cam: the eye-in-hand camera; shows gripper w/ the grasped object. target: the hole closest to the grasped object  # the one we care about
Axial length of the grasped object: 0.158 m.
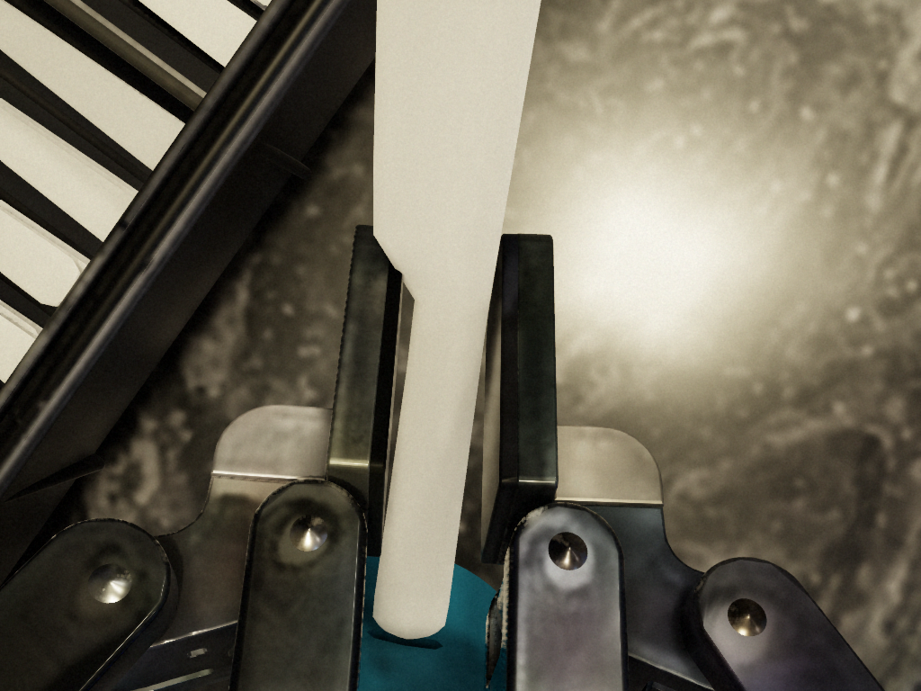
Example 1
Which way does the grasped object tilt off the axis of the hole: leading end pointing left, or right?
Right

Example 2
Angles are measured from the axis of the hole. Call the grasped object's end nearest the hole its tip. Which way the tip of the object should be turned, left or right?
It should be turned to the left.

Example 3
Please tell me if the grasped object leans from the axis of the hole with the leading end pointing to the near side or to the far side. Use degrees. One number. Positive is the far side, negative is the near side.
14

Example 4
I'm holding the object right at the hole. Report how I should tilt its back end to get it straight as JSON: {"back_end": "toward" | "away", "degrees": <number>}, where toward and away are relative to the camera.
{"back_end": "away", "degrees": 14}
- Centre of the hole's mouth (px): x=404, y=640
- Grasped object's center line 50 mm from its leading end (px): x=424, y=451
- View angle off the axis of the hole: 44 deg
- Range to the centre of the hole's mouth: 19.1 cm
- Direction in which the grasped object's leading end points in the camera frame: [-0.08, 0.72, 0.69]
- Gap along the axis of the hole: 1 mm
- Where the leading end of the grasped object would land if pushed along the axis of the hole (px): x=406, y=639
